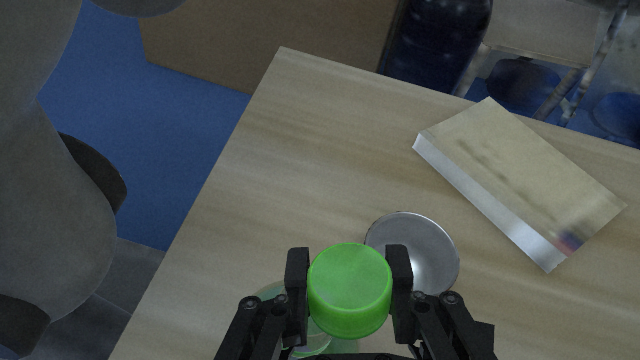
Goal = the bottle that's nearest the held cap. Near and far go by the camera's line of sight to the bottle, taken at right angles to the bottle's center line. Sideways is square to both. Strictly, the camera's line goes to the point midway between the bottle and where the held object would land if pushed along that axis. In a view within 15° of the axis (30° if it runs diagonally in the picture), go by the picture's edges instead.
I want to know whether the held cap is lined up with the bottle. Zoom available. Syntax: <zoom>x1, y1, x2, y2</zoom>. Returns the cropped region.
<zoom>200, 140, 420, 360</zoom>
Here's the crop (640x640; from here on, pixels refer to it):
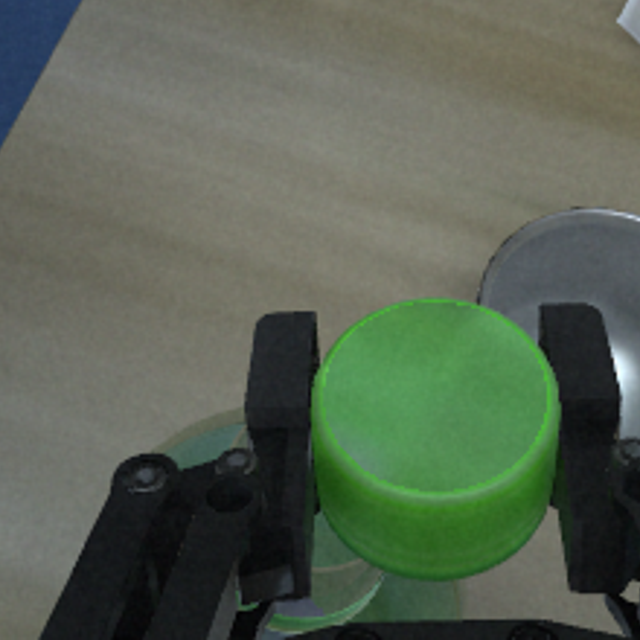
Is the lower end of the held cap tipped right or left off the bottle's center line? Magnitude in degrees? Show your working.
Lower end at (433, 469)
10 mm back along its center line: (432, 426)
If it were straight, that would be at (448, 438)
The difference has a component of 19.9 px left
At about 8.35 px/mm, that's 19.9 / 8.35 = 2.4 mm
Its upper end leans asin(2.4 / 10) = 14° that way, so its lower end points right
Final answer: right, 14 deg
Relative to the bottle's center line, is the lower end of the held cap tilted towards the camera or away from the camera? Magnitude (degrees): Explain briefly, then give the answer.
Lower end at (433, 469)
10 mm back along its center line: (432, 426)
If it were straight, that would be at (448, 438)
The difference has a component of 5.6 px away from the camera
At about 7.57 px/mm, that's 5.6 / 7.57 = 0.7 mm
Its upper end leans asin(0.7 / 10) = 4° that way, so its lower end points towards the camera
Final answer: towards, 4 deg
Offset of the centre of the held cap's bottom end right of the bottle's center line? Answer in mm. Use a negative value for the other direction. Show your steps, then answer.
Lower end at (433, 469), bottle at (318, 483)
Gap along the axis ≈ 6.7 mm
Pushed straight on, it lands at (423, 489)
Its miss has a component of 100.4 px right
Scale that way ≈ 7.74 px/mm
Offset = 100.4 / 7.74 = 13.0 mm
Final answer: +13.0
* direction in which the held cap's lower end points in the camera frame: [0.06, 0.71, 0.70]
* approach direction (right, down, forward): [-0.14, 0.59, 0.80]
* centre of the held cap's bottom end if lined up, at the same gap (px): (324, 463)
